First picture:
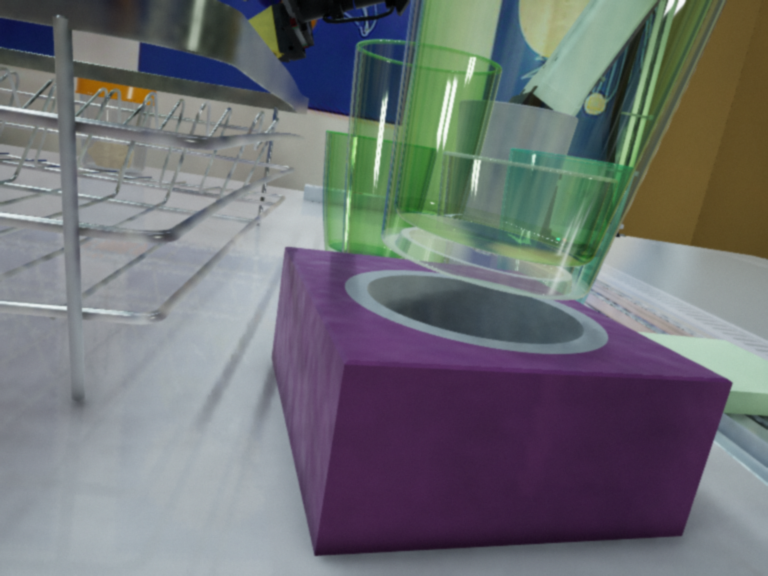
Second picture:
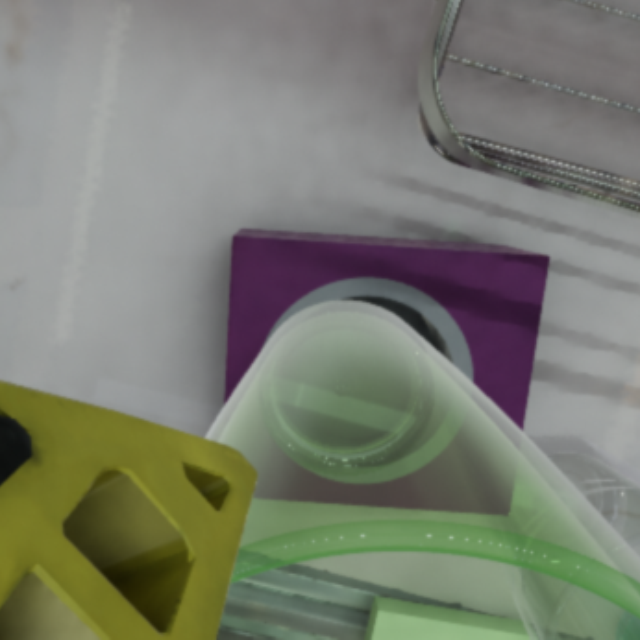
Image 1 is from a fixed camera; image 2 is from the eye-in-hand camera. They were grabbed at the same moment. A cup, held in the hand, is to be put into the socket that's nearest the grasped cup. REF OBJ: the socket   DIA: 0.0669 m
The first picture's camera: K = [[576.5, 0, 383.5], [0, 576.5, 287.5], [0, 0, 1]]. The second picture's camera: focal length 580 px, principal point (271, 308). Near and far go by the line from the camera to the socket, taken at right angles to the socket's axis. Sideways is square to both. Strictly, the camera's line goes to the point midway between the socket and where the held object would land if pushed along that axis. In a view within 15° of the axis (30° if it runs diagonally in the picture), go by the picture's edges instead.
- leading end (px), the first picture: (481, 263)
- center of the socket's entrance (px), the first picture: (473, 304)
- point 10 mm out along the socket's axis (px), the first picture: (479, 273)
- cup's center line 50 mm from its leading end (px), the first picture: (534, 84)
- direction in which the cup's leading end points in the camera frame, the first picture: [-0.23, 0.94, 0.27]
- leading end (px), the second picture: (343, 383)
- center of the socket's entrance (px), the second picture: (364, 384)
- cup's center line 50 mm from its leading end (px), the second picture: (351, 455)
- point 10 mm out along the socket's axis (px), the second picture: (367, 393)
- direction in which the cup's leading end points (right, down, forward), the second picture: [0.08, -0.25, 0.96]
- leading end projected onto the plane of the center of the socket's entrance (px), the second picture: (339, 370)
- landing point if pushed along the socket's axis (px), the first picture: (471, 312)

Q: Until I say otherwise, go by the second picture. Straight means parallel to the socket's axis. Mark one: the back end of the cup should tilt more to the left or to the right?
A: right

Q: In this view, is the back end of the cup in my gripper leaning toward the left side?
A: Yes

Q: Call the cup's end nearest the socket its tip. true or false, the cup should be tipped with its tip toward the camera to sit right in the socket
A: false

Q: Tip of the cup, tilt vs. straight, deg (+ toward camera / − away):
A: 2°

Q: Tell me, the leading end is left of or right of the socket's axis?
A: left

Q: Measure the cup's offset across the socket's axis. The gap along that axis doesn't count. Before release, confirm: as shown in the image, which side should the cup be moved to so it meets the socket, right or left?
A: Right

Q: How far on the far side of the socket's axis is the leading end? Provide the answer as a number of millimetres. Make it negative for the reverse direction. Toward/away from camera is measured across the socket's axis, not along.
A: -8.2

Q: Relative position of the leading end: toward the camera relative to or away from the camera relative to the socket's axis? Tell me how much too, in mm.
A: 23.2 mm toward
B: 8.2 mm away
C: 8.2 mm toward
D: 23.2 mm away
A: C

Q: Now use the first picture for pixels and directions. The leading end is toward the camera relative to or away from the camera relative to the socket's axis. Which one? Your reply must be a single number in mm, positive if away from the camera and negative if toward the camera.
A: -10.6

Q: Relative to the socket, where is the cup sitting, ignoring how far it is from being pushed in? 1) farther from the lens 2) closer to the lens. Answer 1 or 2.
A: 2
